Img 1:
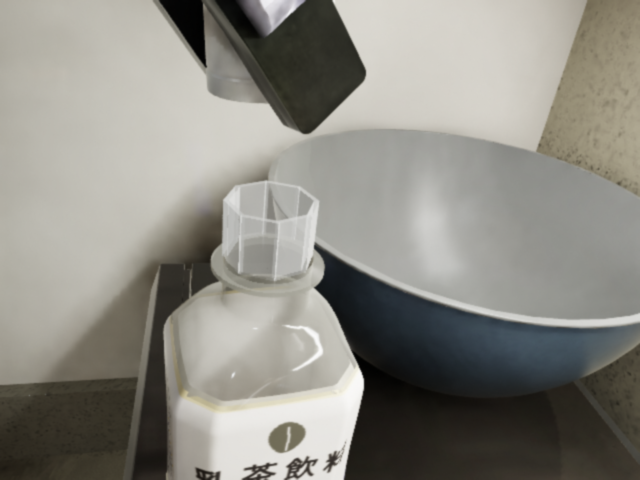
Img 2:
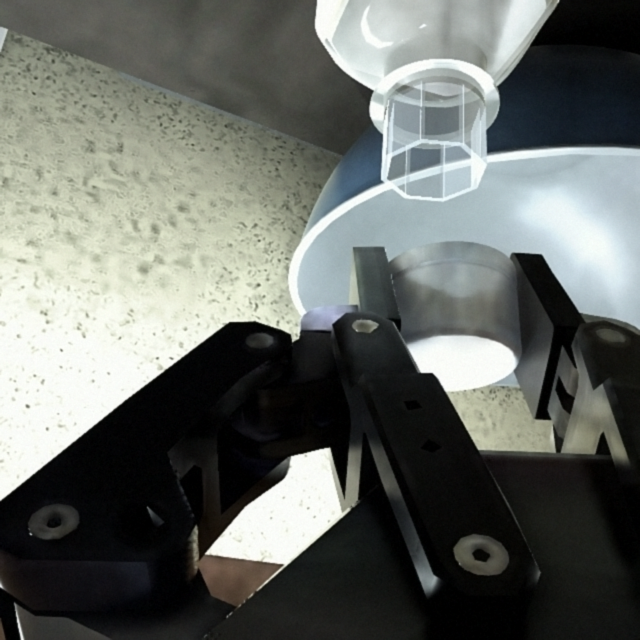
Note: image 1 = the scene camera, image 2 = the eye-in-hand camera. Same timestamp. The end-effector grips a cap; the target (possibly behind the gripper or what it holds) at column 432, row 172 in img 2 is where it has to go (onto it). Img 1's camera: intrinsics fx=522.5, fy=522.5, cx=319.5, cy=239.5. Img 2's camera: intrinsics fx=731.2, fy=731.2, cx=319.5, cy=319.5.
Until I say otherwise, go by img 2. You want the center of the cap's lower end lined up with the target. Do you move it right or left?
Left
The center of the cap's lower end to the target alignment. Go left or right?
Left
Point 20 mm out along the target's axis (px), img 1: (277, 130)
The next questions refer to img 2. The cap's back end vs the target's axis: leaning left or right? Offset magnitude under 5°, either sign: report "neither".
neither
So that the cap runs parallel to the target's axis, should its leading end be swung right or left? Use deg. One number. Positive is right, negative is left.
4
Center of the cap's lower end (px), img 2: (445, 280)
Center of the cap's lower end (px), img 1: (271, 86)
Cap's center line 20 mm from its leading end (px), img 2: (451, 357)
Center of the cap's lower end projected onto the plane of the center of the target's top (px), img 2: (446, 172)
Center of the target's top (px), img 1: (272, 200)
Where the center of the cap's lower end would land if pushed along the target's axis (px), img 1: (263, 195)
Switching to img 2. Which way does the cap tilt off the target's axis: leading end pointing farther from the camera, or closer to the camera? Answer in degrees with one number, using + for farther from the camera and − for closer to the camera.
5
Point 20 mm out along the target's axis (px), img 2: (430, 242)
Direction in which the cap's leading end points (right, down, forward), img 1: [0.00, 0.86, 0.52]
